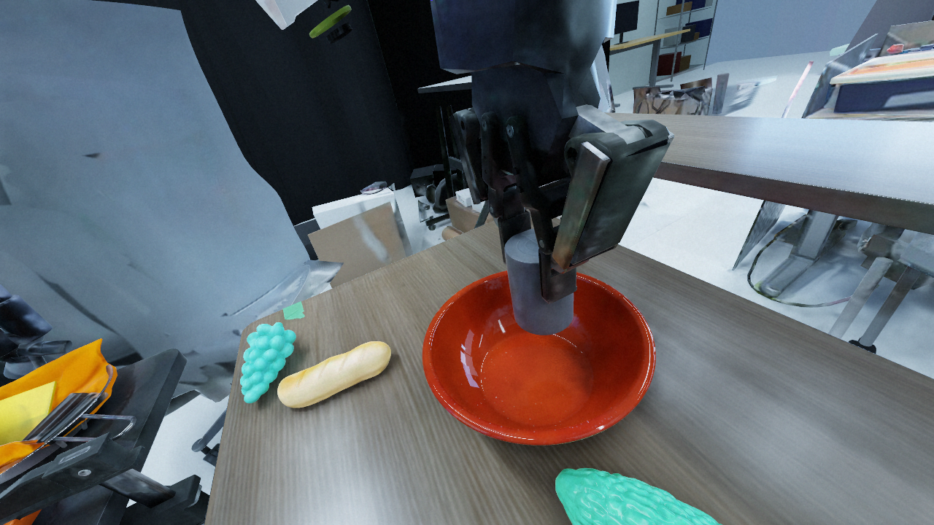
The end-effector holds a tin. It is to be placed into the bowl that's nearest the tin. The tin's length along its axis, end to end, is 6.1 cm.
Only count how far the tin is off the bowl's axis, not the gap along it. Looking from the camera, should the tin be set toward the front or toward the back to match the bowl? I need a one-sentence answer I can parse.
It should be set toward the front.
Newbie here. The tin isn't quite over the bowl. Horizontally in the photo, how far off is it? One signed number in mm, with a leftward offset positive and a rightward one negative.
-11.6 mm
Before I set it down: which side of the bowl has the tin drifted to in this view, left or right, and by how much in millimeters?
Right, 11.6 millimeters
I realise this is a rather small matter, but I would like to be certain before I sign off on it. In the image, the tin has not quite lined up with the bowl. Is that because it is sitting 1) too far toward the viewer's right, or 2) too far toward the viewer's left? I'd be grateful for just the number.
1
